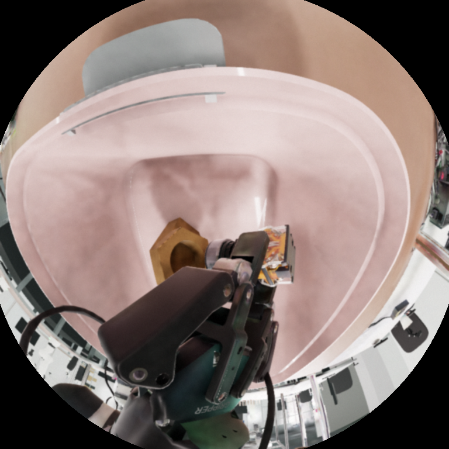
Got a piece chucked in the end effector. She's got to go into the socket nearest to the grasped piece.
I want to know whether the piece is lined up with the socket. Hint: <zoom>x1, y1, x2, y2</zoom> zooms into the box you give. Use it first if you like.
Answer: <zoom>140, 170, 340, 370</zoom>
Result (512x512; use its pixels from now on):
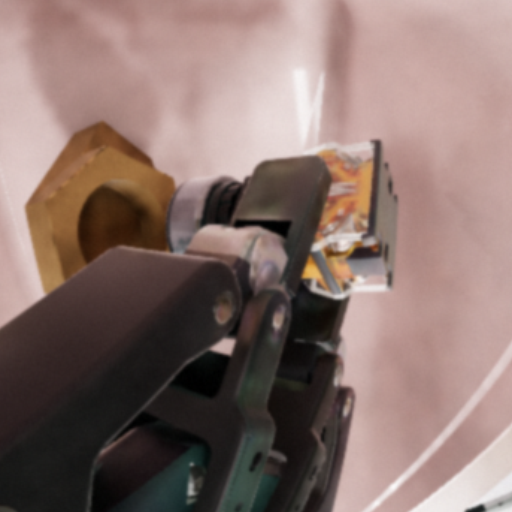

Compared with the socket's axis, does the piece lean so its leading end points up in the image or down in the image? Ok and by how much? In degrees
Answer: Up, 3°

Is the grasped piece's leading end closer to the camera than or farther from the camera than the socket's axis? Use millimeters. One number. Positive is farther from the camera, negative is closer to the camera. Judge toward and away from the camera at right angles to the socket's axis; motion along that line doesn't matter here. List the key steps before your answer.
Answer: Leading end at (193, 228), socket at (125, 232)
Gap along the axis ≈ 20.1 mm
Pushed straight in, it lands at (158, 231)
Its miss has a component of 32.4 px farther from the camera
Scale that way ≈ 2.18 px/mm
Offset = 32.4 / 2.18 = 14.9 mm
Answer: +14.9

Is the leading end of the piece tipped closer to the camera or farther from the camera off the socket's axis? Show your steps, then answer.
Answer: If it were straight, the piece would be seen about 42° from end-on
It's seen about 53° from end-on
Its back end leans 53 - 42 = 11° farther from the camera, so its leading end points closer to the camera
Answer: Closer
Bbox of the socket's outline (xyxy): [77, 179, 168, 286]
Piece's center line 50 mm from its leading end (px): (332, 220)
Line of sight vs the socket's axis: 33°
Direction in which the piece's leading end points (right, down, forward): [-0.83, 0.15, 0.53]
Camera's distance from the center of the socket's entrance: 15.4 cm
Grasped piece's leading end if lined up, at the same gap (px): (159, 229)
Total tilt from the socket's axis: 12°
